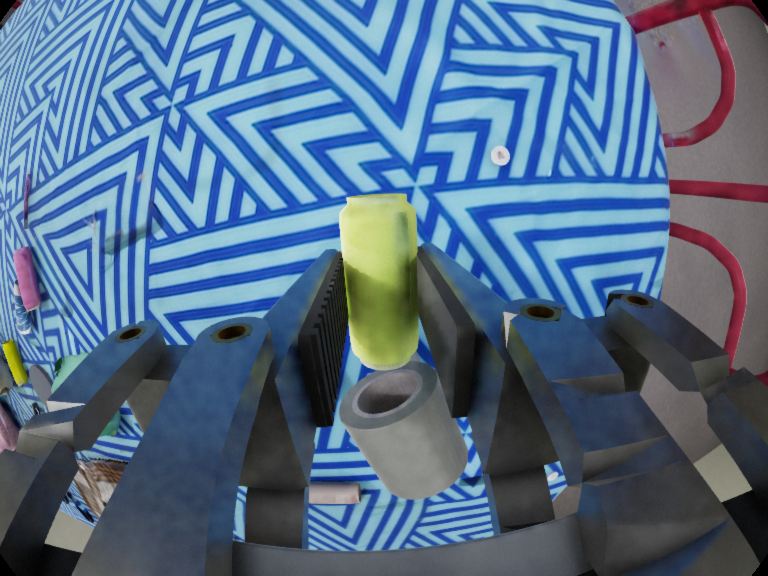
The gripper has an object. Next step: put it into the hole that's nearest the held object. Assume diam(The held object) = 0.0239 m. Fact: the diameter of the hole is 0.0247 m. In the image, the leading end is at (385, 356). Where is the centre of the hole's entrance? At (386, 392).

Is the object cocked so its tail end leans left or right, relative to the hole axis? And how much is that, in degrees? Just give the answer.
Right, 18 degrees

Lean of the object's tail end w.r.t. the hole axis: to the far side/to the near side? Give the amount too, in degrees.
Near side, 8 degrees

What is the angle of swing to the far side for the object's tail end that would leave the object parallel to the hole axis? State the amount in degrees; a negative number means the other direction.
8

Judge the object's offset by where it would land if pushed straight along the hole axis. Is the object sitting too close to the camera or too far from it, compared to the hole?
Too close

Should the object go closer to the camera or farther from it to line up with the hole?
Farther
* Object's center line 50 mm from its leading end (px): (377, 214)
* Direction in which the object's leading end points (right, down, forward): [0.05, 0.94, 0.33]
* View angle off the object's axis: 58 degrees
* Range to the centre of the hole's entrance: 12.5 cm
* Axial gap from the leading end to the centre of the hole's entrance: 14.8 mm
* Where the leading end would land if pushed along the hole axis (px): (400, 387)
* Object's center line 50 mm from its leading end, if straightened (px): (325, 226)
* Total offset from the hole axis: 5.7 mm
